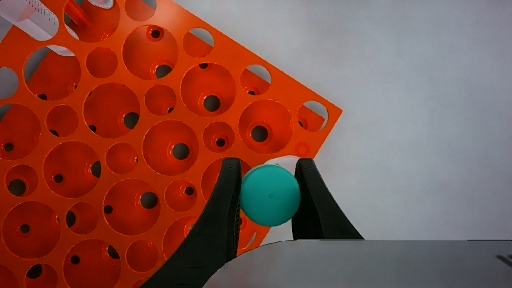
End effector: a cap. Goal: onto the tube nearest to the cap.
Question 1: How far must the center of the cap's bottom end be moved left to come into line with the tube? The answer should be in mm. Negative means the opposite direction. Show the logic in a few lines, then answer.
Leading end at (268, 194), tube at (290, 176)
Gap along the axis ≈ 16.7 mm
Pushed straight on, it lands at (264, 191)
Its miss has a component of 26.4 px left
Scale that way ≈ 2.56 px/mm
Offset = 26.4 / 2.56 = 10.3 mm
So: -10.3
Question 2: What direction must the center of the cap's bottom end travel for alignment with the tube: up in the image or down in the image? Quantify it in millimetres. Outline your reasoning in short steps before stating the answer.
Leading end at (268, 194), tube at (290, 176)
Gap along the axis ≈ 16.7 mm
Pushed straight on, it lands at (264, 191)
Its miss has a component of 14.6 px down in the image
Scale that way ≈ 2.58 px/mm
Offset = 14.6 / 2.58 = 5.7 mm
So: 5.7 mm up
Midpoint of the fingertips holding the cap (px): (266, 174)
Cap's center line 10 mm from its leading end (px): (270, 195)
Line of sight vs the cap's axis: 5°
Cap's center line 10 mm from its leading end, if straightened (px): (270, 196)
